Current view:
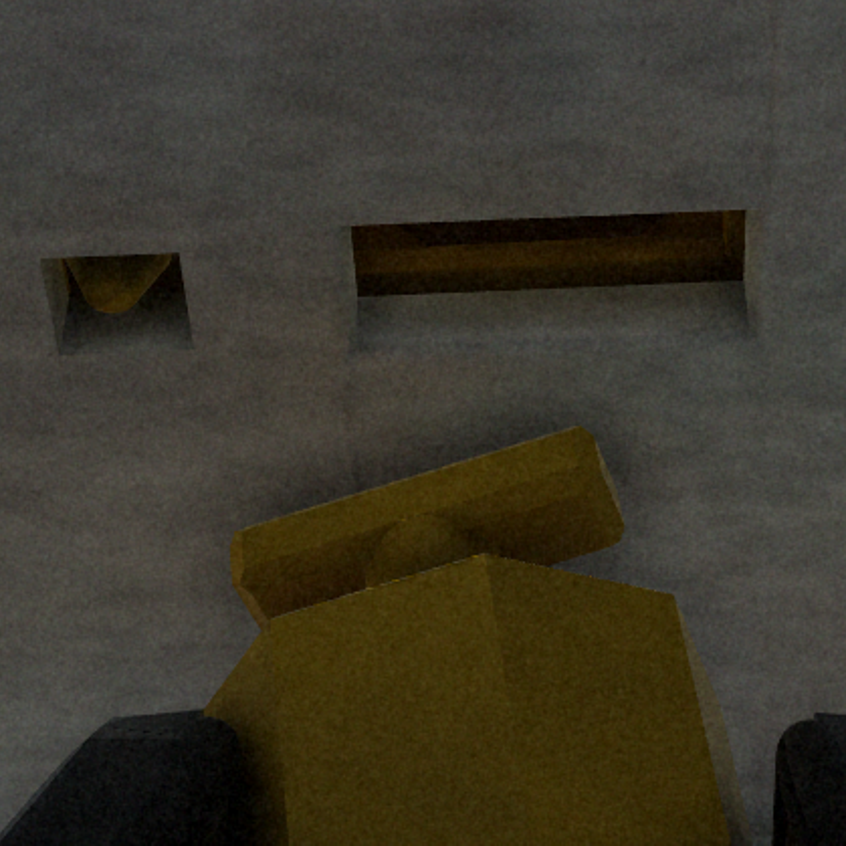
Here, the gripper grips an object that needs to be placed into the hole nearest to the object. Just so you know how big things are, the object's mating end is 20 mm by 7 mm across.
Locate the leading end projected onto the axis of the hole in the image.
x=555, y=386
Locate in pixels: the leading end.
x=423, y=504
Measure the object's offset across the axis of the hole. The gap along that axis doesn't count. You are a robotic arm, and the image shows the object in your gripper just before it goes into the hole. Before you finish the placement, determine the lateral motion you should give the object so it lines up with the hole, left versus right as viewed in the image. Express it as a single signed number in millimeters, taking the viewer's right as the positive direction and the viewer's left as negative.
+7.0 mm
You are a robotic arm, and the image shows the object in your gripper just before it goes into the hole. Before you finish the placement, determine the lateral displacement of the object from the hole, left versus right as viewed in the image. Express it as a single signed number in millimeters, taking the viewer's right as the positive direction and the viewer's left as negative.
-7.0 mm
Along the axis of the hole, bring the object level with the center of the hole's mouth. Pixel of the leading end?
x=424, y=402
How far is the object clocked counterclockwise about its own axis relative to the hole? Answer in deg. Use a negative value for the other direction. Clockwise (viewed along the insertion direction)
14
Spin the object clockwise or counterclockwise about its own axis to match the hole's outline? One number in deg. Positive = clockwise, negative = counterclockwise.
14
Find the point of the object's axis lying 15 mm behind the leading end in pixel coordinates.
x=458, y=745
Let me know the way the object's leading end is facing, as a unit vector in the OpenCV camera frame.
[-0.19, -0.65, 0.73]
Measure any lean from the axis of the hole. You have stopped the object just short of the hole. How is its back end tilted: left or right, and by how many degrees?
Right, 7°
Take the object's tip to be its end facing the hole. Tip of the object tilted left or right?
Left
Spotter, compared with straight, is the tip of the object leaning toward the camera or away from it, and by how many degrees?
Toward the camera, 3°
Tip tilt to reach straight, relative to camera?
3° away from the camera.
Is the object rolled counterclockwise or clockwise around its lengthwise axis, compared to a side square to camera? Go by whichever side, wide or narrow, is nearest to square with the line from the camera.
Counterclockwise
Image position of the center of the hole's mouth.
x=551, y=286
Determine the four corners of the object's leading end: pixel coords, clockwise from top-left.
x=221, y=521, x=585, y=409, x=618, y=486, x=266, y=594
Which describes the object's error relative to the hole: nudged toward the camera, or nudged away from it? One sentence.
It's nudged away from the camera.
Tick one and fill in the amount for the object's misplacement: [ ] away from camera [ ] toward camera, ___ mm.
Away from camera, 8.8 mm
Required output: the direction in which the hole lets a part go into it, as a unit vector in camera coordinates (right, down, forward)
[-0.07, -0.63, 0.78]
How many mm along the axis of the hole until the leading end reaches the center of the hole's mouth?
7.3 mm
